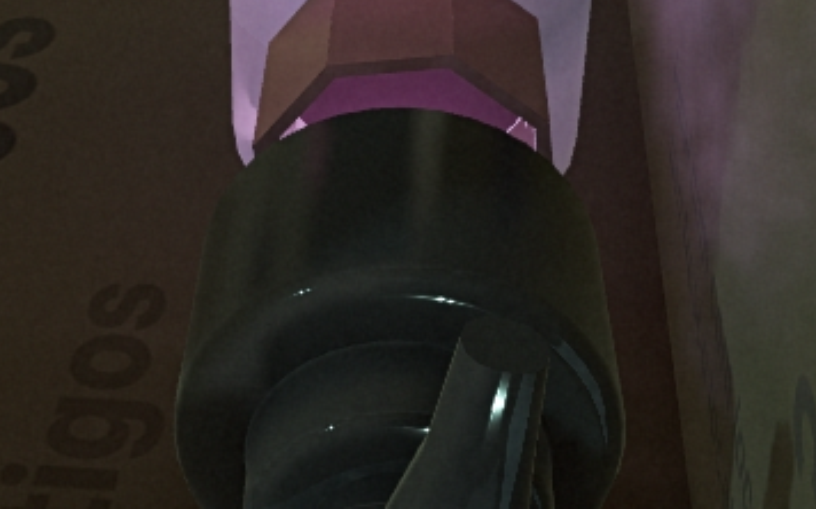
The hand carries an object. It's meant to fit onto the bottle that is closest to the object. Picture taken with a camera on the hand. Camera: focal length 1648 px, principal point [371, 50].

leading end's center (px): [400, 274]
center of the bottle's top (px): [406, 186]
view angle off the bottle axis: 35°
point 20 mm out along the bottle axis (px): [404, 325]
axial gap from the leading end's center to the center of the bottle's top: 11 mm
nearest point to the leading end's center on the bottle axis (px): [405, 259]
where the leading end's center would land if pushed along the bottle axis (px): [401, 200]
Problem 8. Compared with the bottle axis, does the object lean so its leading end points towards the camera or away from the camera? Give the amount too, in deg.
0°
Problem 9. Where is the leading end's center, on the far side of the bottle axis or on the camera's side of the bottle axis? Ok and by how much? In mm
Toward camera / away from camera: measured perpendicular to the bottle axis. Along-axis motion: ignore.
far side, 2 mm
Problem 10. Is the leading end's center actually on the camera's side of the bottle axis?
no
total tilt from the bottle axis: 0°
